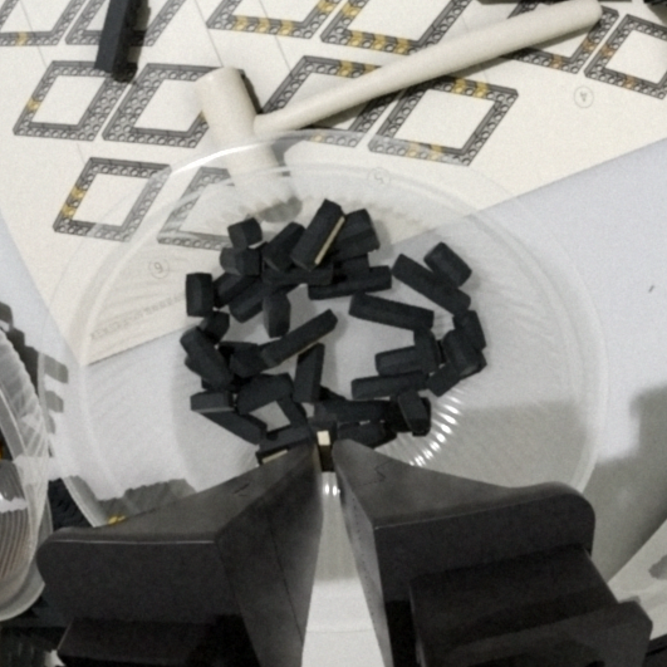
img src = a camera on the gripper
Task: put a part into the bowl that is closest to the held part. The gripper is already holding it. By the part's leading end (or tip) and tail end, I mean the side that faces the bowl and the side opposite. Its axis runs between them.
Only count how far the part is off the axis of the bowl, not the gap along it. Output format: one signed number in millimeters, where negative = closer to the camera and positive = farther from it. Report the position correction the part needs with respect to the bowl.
7.0

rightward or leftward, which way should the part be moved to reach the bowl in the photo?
leftward

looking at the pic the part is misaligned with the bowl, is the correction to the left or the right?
to the left

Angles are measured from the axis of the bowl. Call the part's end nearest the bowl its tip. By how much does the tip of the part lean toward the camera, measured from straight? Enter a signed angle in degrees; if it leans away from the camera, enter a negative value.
-11°

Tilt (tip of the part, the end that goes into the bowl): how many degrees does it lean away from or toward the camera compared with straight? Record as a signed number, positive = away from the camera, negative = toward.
11°
